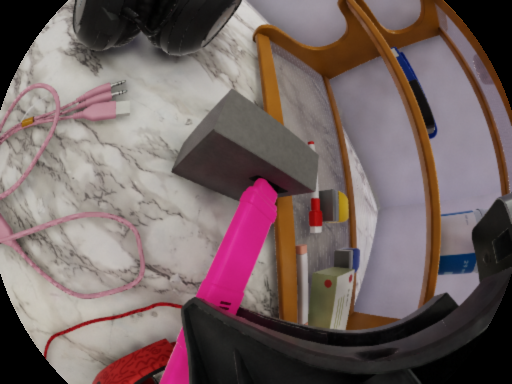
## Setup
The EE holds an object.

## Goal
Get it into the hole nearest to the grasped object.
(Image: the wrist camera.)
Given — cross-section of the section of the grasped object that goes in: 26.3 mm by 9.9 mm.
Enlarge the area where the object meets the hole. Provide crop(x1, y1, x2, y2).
crop(180, 160, 380, 360)
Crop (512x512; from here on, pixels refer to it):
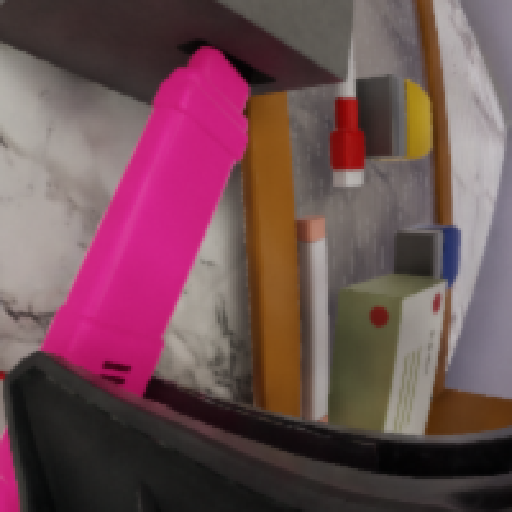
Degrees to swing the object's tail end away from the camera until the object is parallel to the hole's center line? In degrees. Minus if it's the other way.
7
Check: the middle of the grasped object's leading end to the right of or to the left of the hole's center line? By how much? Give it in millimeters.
left, 0.4 mm
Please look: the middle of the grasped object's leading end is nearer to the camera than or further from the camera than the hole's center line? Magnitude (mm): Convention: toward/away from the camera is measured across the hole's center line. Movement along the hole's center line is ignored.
nearer, 3.2 mm
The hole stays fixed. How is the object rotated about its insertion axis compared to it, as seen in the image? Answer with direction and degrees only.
clockwise 13 degrees
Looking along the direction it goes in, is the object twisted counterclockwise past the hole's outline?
No.
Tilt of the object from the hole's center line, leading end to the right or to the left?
right
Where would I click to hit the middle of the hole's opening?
(227, 64)
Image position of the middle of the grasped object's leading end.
(226, 65)
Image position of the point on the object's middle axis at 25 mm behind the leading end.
(187, 156)
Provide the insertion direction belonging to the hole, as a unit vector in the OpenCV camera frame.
[0.21, -0.92, 0.32]
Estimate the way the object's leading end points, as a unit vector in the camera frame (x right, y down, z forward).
[0.37, -0.83, 0.41]
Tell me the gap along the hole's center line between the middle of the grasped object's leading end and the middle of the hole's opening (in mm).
1.7 mm
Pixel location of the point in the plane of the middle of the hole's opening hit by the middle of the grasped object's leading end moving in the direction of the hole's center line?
(227, 59)
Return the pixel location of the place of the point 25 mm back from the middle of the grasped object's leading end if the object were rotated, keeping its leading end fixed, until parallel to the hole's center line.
(205, 165)
